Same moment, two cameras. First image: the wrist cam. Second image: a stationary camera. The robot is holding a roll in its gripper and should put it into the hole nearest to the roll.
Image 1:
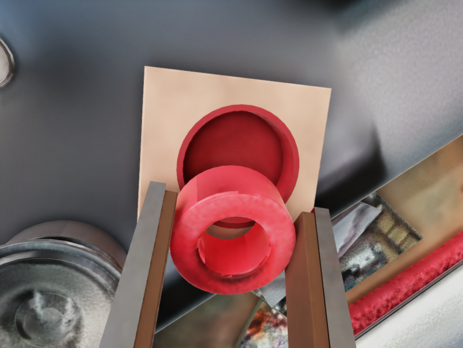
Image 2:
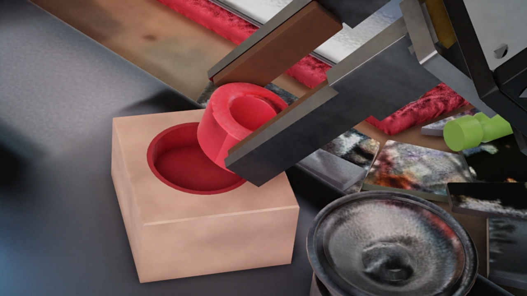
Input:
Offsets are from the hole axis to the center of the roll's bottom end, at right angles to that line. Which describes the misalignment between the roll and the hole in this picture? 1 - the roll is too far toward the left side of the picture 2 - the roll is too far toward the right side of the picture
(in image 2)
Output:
2
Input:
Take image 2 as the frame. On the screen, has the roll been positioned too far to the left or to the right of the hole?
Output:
It has been positioned too far to the right.
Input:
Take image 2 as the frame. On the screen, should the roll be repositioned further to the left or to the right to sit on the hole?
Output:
It should be repositioned further to the left.
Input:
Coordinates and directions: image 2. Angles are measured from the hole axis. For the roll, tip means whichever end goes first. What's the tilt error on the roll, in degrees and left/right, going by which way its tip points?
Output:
14° left
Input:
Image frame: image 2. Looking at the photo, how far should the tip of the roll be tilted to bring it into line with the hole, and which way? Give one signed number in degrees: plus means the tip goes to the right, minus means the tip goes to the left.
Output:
14°
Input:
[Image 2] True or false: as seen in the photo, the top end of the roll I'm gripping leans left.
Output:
False
